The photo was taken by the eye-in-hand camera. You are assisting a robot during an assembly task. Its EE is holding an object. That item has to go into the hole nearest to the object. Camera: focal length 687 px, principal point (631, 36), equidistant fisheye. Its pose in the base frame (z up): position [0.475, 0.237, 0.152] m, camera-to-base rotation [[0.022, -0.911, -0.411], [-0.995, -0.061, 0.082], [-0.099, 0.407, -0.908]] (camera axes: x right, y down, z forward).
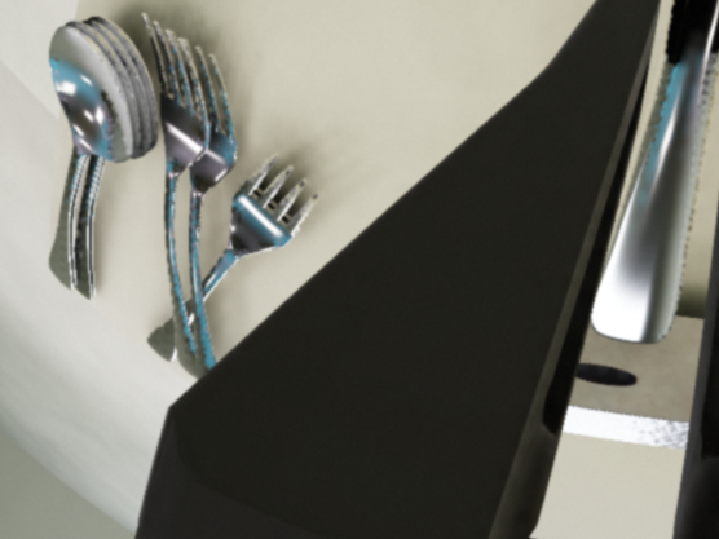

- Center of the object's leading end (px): (625, 339)
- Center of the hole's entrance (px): (601, 374)
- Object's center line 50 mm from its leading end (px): (655, 217)
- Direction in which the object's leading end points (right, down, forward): [-0.11, 0.78, 0.62]
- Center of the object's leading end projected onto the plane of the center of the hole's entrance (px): (613, 387)

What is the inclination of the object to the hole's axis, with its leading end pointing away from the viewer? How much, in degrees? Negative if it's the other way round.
-1

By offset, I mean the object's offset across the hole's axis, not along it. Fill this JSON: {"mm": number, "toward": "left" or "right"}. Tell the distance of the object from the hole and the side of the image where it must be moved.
{"mm": 4.0, "toward": "left"}

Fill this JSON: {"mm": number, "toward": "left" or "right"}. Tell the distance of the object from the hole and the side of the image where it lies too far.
{"mm": 4.0, "toward": "right"}

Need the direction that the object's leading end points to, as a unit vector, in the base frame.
[-0.96, 0.11, -0.24]

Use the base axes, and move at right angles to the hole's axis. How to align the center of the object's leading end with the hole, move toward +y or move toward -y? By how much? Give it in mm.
+y, 3.7 mm

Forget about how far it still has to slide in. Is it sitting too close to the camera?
Yes

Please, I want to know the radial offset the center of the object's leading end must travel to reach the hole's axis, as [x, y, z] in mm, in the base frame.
[1.3, 3.7, -3.2]
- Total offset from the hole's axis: 5.0 mm
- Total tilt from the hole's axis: 1°
